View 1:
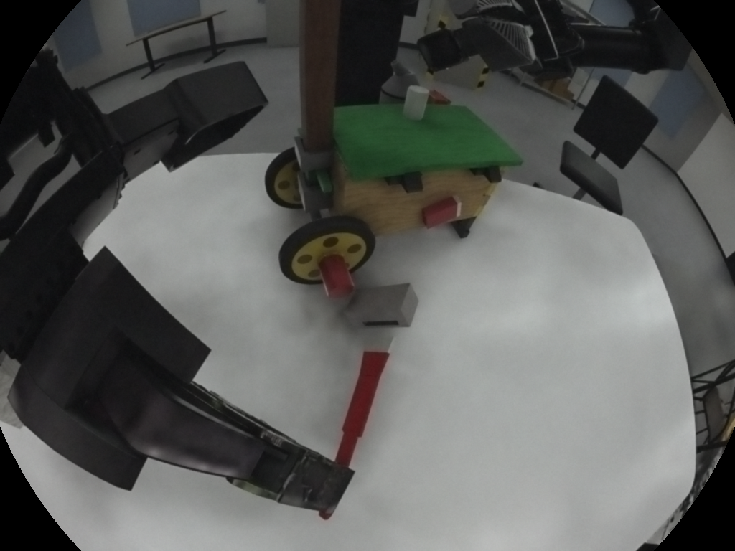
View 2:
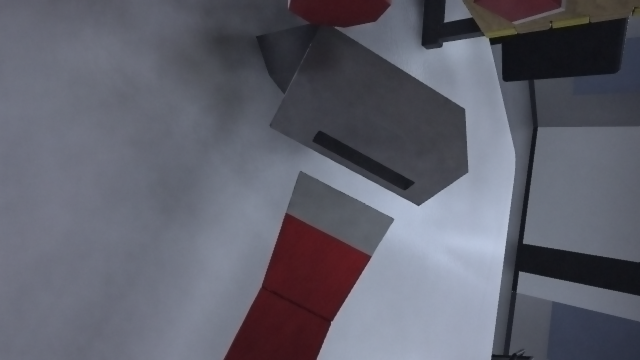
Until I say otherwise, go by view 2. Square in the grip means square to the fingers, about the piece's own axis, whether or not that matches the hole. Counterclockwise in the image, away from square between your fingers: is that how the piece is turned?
Yes
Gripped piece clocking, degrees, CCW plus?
+8°
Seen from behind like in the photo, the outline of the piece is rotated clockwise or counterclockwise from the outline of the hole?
counterclockwise
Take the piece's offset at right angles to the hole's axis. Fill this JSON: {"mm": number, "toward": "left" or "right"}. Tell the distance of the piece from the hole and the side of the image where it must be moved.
{"mm": 2.7, "toward": "right"}
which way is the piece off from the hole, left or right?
left
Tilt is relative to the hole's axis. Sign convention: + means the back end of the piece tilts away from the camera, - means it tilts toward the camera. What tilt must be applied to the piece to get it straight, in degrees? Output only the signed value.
-13
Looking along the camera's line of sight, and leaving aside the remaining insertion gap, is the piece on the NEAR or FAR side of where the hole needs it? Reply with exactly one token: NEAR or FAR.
FAR
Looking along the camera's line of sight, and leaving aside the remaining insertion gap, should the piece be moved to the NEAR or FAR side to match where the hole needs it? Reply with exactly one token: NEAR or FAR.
NEAR
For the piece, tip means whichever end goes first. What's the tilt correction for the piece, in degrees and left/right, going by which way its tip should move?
11° left
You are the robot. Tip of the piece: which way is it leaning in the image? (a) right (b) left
a
